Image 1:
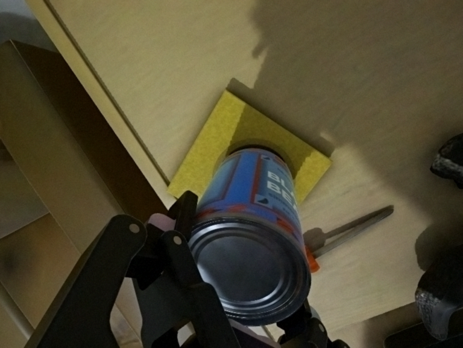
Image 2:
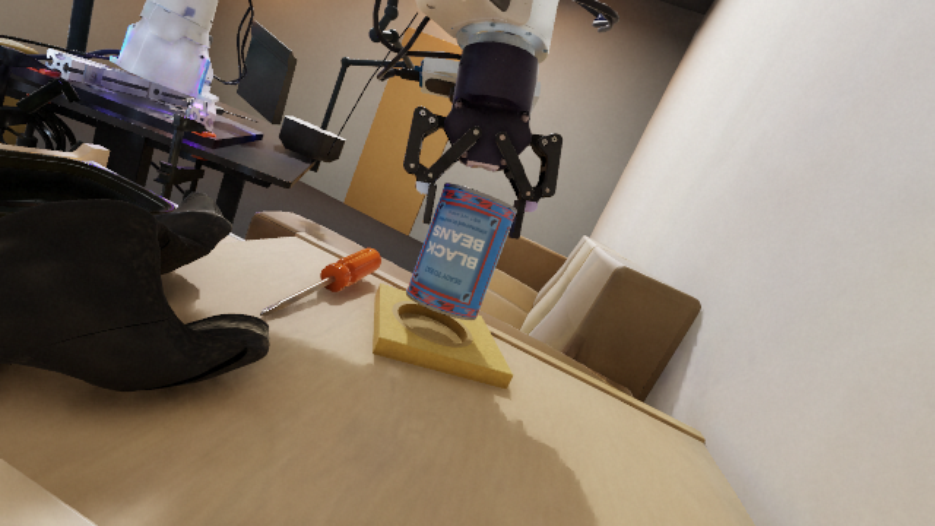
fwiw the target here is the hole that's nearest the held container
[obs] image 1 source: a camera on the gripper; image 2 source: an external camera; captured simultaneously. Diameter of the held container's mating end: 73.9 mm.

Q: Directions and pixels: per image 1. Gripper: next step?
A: Swing the held container's tail end 5° right and 9° towards the camera, pivoting on its leading end. Then push it straight in.
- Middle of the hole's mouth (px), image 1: (253, 180)
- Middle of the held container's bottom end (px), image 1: (253, 185)
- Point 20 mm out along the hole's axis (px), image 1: (253, 185)
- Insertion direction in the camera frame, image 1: [0.08, -0.24, 0.97]
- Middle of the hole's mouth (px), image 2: (433, 322)
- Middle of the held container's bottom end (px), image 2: (441, 305)
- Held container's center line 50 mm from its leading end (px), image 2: (458, 258)
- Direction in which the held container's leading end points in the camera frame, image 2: [-0.35, 0.94, 0.05]
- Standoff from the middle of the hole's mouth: 19.4 mm
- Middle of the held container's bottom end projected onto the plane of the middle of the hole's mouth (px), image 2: (433, 322)
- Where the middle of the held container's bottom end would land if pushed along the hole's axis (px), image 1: (253, 179)
